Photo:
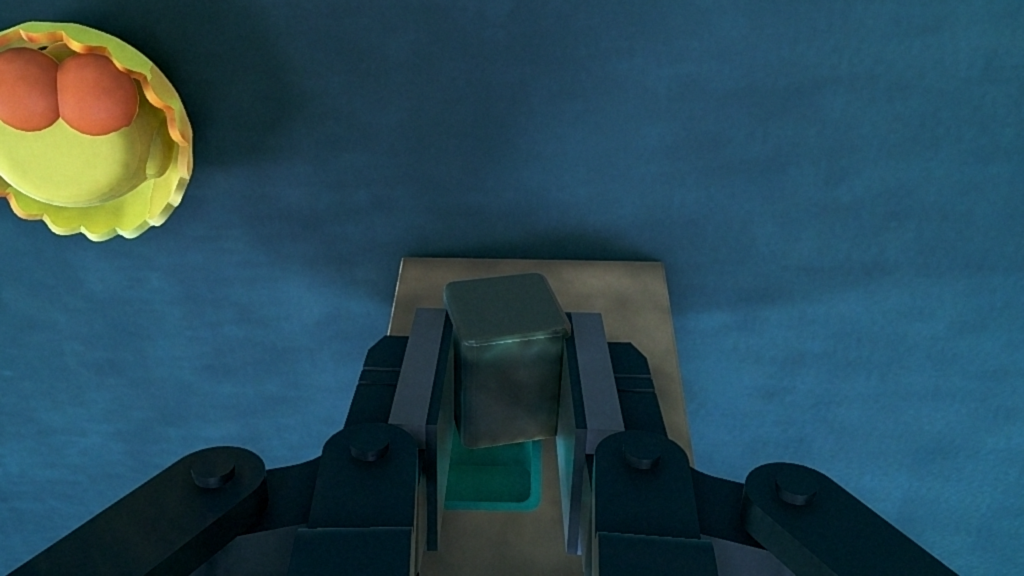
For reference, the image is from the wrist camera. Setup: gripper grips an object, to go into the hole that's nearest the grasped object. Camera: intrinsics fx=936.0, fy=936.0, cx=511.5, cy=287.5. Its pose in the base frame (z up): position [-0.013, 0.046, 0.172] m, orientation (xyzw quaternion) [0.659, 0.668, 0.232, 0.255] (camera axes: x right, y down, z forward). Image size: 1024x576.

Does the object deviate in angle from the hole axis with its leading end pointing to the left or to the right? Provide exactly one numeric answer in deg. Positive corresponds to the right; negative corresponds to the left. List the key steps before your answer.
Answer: Leading end at (502, 411)
20 mm back along its center line: (505, 318)
If it were straight, that would be at (501, 327)
The difference has a component of 3.9 px to the right
At about 6.11 px/mm, that's 3.9 / 6.11 = 0.6 mm
Its rear end leans asin(0.6 / 20) = 2° that way, so its leading end points to the left
So: -2

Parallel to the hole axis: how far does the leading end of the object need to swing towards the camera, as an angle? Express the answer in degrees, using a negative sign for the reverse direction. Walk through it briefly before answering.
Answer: Leading end at (502, 411)
20 mm back along its center line: (505, 318)
If it were straight, that would be at (501, 327)
The difference has a component of 10.3 px further from the camera
At about 4.12 px/mm, that's 10.3 / 4.12 = 2.5 mm
Its rear end leans asin(2.5 / 20) = 7° that way, so its leading end points nearer to the camera
So: -7

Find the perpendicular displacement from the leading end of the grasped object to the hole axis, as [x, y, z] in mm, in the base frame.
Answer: [0.0, -4.3, 0.3]

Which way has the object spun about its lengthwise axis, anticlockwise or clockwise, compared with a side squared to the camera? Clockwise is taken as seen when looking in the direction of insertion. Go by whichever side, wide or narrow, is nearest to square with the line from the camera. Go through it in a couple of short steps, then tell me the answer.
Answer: Across its leading end, its midline runs from (452, 418) to (551, 404)
Square to the camera, that would run from (451, 409) to (553, 412)
So it's rolled about 15° anticlockwise
So: Anticlockwise

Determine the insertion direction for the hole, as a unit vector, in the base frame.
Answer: [1.00, 0.00, 0.00]

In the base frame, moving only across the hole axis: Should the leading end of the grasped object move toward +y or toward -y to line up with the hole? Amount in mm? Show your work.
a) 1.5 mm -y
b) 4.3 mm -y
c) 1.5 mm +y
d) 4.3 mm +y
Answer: Move to the right ≈ -4.3 mm, along [0.00, 1.00, -0.07]
Move further from the camera ≈ 0.0 mm, along [0.00, -0.07, -1.00]
y: -4.3 × 1.0 + 0.0 × -0.07 = -4.3 mm
So: b

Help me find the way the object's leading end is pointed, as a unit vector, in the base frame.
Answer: [0.99, -0.02, 0.13]

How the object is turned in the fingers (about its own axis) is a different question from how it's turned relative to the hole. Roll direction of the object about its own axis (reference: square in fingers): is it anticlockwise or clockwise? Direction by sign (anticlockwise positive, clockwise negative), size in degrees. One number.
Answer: +15

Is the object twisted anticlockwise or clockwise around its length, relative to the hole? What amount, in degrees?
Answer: 15° anticlockwise

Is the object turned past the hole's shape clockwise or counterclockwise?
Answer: counterclockwise

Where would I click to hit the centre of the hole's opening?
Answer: (479, 459)

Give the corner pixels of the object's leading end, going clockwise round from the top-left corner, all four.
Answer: (443, 386), (538, 373), (566, 437), (462, 453)

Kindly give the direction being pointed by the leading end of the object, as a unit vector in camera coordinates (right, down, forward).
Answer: [-0.03, 0.84, 0.54]

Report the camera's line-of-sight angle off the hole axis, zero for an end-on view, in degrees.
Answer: 39

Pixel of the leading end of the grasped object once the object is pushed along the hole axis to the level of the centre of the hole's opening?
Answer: (502, 458)
